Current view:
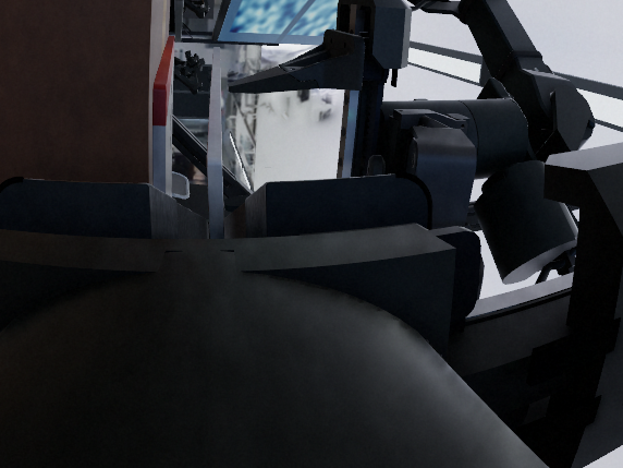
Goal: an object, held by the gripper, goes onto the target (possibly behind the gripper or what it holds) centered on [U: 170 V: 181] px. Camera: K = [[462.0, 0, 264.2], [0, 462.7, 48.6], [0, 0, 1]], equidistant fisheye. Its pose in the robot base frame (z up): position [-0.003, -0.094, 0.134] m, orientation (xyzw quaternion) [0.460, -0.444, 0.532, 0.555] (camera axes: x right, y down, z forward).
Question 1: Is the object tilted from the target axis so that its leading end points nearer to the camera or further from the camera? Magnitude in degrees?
Further, 5.6°

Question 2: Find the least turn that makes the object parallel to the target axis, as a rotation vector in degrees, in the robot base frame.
[5, -3, 0]

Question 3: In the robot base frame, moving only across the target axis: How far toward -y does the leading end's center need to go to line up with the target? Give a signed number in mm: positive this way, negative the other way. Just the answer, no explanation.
14.0

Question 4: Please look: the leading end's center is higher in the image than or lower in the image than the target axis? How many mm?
Lower, 14.6 mm

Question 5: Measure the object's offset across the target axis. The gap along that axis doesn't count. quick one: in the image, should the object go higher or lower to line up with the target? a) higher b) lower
a

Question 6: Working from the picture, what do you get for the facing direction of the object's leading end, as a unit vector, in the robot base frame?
[-0.05, -0.09, -1.00]

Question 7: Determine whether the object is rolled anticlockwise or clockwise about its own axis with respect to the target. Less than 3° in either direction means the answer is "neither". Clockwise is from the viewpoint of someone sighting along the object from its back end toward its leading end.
Anticlockwise

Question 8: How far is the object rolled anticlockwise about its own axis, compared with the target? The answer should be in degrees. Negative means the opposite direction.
4.0
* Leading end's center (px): [214, 212]
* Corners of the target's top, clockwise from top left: [174, 35], [174, 399], [172, 219], [166, 84]
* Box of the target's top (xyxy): [166, 35, 174, 399]
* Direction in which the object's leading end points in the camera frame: [-1.00, 0.01, -0.10]
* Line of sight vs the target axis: 89.2°
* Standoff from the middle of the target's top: 20.8 mm
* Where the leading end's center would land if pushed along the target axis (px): [169, 211]
